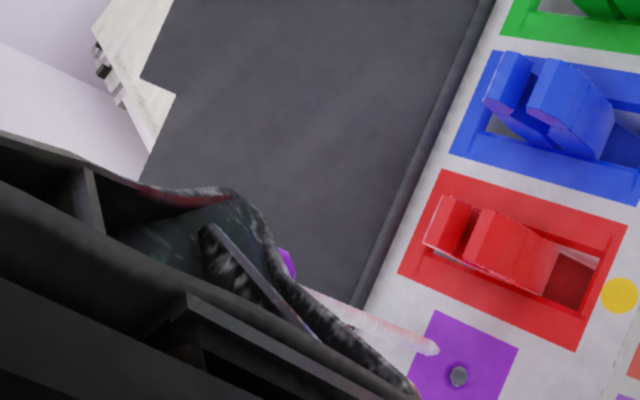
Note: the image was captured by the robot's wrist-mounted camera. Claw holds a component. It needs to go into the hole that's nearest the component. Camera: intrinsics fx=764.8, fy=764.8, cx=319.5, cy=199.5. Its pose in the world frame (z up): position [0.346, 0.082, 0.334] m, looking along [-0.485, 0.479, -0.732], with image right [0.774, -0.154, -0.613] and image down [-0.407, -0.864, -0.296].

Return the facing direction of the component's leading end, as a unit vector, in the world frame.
[0.09, -0.13, -0.99]
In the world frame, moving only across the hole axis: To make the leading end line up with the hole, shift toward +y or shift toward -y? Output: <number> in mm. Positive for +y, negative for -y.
-4.5
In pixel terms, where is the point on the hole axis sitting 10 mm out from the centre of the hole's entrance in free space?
x=439, y=371
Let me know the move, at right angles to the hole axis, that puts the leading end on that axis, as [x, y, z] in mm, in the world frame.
[-4.1, -4.5, 0.0]
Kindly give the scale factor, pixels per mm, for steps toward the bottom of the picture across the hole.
3.1
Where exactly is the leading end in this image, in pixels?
x=436, y=350
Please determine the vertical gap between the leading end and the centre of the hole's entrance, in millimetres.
17.0 mm
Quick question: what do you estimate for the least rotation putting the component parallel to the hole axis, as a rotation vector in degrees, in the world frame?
[8, 5, 0]
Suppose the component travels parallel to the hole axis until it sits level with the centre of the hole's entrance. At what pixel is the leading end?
x=462, y=358
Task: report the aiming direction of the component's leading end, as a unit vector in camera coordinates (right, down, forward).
[0.70, 0.37, 0.61]
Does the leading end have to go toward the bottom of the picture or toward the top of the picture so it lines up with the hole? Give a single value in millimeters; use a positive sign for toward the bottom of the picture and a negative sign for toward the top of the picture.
6.0
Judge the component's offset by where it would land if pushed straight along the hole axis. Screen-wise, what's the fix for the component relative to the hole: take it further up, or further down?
Take it further down on the screen.
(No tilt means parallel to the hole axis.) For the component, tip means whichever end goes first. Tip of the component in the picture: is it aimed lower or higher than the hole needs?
lower
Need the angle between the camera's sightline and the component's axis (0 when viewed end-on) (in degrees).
39.6°
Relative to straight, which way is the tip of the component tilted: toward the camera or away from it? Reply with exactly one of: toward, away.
toward
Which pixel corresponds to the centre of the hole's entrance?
x=454, y=375
